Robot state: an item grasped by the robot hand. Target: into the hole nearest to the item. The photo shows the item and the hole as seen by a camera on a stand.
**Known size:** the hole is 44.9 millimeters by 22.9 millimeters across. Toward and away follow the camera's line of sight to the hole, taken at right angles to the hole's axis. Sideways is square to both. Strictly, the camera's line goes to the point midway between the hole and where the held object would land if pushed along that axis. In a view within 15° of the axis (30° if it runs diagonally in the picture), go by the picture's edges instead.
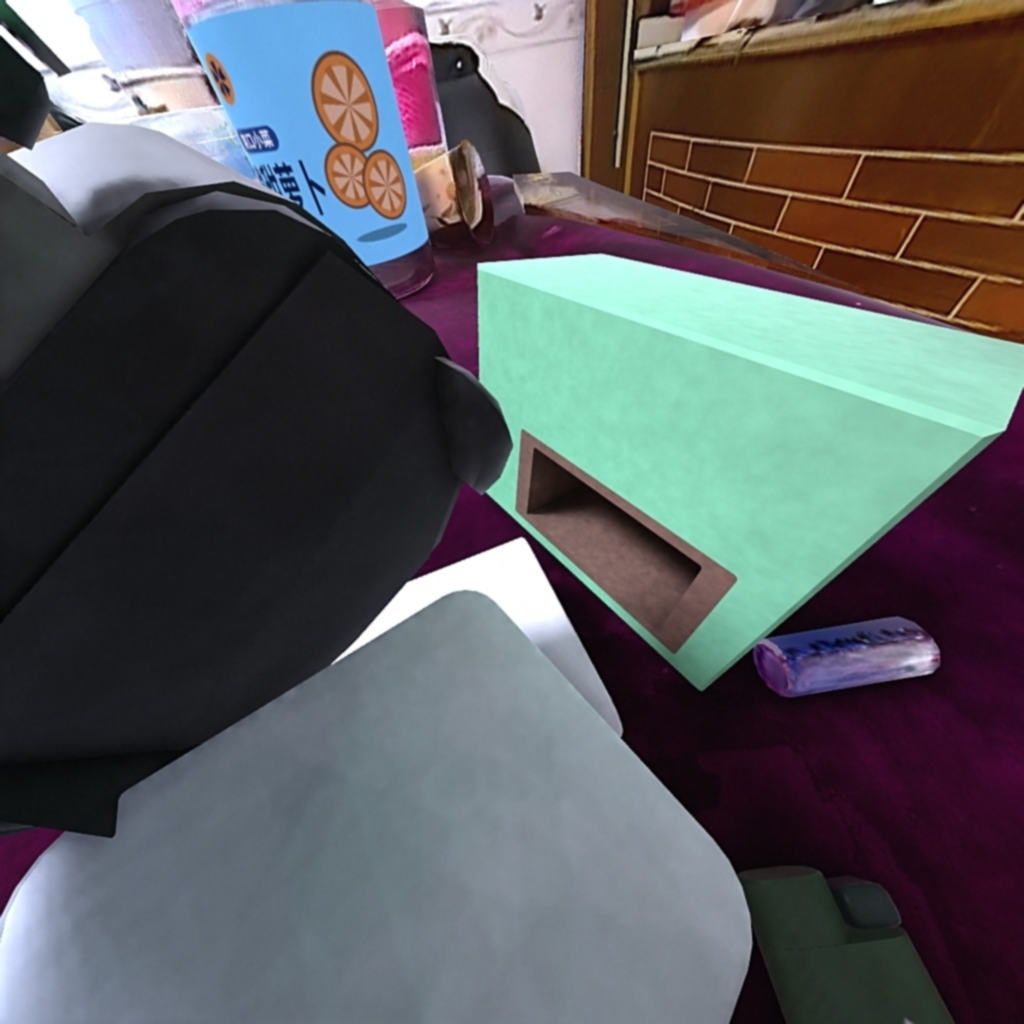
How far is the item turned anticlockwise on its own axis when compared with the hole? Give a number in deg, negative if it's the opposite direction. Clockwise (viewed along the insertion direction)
-1
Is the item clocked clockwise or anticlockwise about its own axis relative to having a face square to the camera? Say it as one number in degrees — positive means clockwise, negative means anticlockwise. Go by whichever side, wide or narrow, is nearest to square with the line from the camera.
-3
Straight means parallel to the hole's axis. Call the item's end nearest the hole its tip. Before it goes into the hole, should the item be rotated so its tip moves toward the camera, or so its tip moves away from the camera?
It should be rotated so its tip moves toward the camera.
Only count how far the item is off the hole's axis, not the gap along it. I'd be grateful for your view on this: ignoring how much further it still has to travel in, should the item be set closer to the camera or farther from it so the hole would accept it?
farther
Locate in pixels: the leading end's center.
[565, 724]
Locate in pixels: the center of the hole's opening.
[592, 534]
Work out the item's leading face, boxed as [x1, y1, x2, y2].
[475, 583, 754, 882]
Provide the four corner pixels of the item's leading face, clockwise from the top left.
[480, 583], [754, 880], [659, 882], [475, 651]
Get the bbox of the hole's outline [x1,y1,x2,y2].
[526, 446, 703, 631]
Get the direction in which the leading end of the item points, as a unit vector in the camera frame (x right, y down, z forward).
[0.75, -0.39, 0.54]
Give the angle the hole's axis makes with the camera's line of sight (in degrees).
52
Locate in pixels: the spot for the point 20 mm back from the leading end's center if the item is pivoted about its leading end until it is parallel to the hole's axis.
[439, 845]
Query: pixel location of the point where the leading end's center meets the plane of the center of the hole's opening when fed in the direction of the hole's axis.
[694, 600]
